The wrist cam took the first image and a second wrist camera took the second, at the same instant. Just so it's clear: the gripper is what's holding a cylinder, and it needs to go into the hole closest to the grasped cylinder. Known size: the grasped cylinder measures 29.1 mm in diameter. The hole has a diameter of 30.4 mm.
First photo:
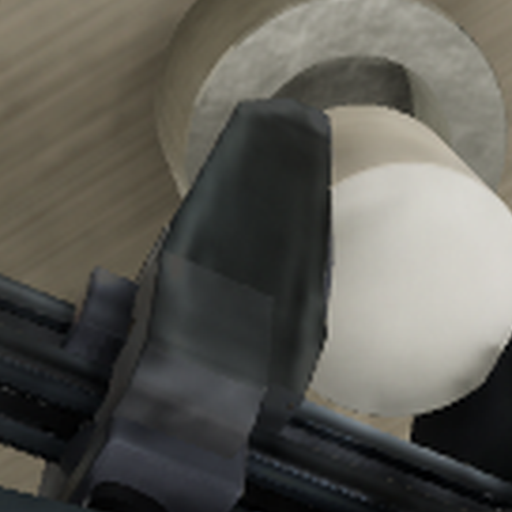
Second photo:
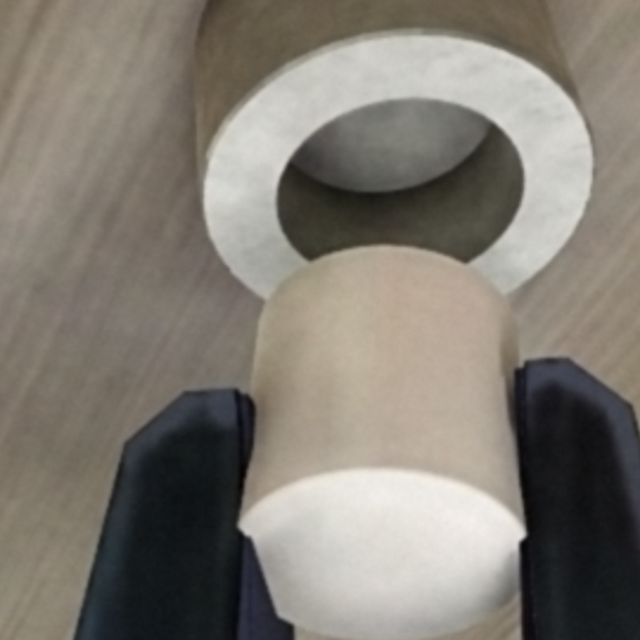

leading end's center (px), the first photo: x=355, y=215
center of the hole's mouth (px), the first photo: x=349, y=158
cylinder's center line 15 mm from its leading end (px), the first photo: x=377, y=252
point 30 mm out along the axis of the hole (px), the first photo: x=414, y=244
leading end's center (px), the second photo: x=388, y=339
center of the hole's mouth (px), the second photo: x=401, y=197
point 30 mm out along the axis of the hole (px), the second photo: x=438, y=388
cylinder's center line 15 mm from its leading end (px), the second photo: x=385, y=444
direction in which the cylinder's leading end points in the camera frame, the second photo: [0.00, -0.70, 0.71]
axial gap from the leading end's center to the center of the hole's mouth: 20.3 mm
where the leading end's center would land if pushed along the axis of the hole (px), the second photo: x=368, y=215
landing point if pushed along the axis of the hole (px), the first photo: x=317, y=160

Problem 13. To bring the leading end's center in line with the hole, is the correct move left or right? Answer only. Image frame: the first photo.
right

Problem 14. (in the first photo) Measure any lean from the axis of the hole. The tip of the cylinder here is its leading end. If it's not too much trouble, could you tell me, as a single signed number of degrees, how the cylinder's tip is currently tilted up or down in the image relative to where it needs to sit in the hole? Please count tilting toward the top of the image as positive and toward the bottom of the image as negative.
-7°

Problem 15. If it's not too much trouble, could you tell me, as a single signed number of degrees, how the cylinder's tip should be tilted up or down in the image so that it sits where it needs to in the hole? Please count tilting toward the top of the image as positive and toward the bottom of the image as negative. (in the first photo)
+7°

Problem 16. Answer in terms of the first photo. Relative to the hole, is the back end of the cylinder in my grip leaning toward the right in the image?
No

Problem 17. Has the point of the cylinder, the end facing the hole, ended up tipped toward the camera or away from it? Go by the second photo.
Away from it

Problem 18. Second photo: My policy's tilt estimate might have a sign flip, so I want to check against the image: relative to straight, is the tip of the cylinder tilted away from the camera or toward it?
The tip is tilted away from the camera.

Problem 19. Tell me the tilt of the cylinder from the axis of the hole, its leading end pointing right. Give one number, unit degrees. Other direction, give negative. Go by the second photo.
8

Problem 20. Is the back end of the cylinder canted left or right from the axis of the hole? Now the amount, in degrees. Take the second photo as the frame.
8° left
